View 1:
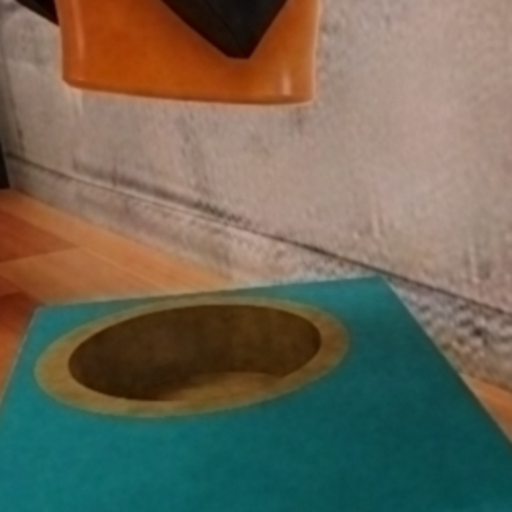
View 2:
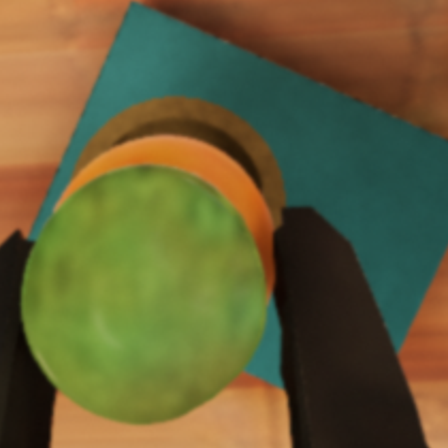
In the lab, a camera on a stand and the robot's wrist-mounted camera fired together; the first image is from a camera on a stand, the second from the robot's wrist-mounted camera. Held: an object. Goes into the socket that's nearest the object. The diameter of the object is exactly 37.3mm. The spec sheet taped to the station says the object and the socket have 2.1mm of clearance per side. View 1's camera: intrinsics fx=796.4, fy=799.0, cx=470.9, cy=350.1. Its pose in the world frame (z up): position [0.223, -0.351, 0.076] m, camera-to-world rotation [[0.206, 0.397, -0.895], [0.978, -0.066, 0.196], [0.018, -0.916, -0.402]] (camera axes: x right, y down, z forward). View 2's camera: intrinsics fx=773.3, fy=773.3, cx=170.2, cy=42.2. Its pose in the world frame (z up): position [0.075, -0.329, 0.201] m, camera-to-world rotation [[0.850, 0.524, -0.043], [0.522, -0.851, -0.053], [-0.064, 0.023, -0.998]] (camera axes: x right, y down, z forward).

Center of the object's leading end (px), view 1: (195, 93)
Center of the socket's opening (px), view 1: (200, 345)
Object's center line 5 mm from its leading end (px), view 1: (194, 59)
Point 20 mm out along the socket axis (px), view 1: (185, 233)
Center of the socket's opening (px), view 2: (176, 205)
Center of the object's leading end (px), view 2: (167, 237)
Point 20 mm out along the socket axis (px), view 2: (170, 227)
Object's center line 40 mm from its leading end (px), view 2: (146, 291)
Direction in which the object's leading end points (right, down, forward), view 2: [0.07, 0.08, 0.99]
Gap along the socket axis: 42 mm
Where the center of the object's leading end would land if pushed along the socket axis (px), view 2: (179, 188)
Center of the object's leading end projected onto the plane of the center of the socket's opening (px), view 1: (223, 341)
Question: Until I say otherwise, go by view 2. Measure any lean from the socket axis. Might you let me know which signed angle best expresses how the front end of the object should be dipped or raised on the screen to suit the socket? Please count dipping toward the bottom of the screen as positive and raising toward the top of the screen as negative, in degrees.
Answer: -6°
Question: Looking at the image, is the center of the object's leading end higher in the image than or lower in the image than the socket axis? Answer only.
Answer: Higher
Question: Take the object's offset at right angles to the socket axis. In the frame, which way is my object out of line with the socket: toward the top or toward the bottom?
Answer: top
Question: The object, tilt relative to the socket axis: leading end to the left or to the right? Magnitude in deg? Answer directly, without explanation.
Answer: 0°
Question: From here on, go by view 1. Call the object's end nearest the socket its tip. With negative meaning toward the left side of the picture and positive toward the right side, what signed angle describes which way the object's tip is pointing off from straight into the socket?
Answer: -5°
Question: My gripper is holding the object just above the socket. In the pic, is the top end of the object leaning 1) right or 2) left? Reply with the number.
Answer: 1
